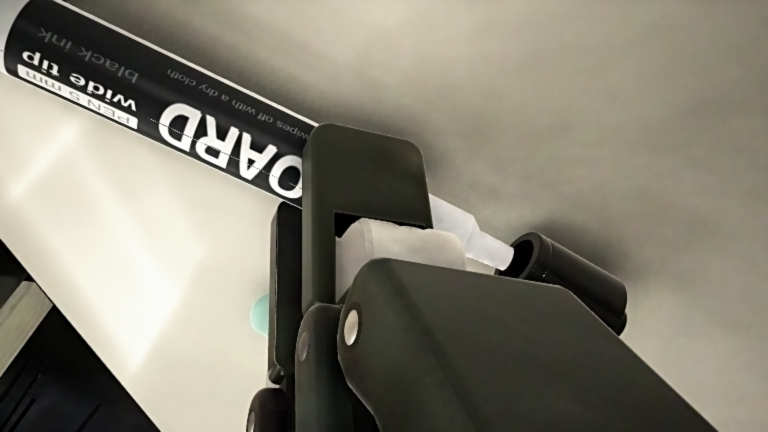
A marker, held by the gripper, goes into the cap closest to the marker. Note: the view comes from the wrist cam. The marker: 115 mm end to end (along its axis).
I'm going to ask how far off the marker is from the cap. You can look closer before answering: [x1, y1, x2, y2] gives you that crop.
[450, 200, 550, 300]
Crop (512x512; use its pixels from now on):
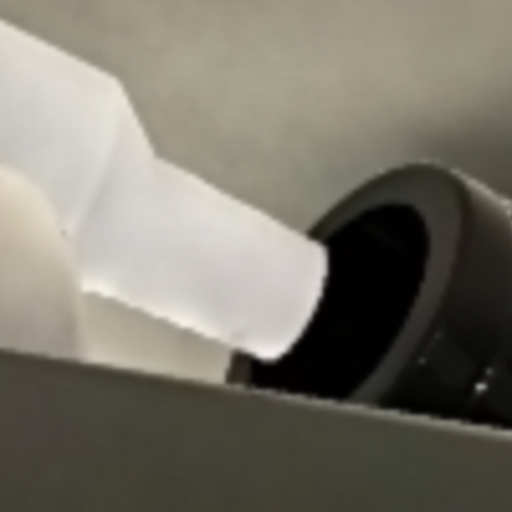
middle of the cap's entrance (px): (336, 317)
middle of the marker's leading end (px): (313, 312)
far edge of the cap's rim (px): (287, 285)
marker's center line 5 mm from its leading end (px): (207, 262)
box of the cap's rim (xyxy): [248, 202, 429, 434]
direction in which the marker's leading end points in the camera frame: [0.90, 0.42, 0.15]
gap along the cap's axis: 1 mm
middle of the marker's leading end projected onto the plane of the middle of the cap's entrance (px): (331, 323)
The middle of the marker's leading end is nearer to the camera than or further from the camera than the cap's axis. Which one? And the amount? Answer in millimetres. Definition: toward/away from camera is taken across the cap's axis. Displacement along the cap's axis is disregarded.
0 mm
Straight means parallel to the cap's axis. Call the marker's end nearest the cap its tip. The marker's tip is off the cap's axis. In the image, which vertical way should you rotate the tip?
Down
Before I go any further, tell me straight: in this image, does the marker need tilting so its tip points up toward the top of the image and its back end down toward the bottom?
No
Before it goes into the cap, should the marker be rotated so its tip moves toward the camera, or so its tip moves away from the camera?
It should be rotated so its tip moves away from the camera.
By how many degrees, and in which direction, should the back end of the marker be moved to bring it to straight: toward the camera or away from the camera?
5.3°, toward the camera
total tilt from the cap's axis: 9.4°
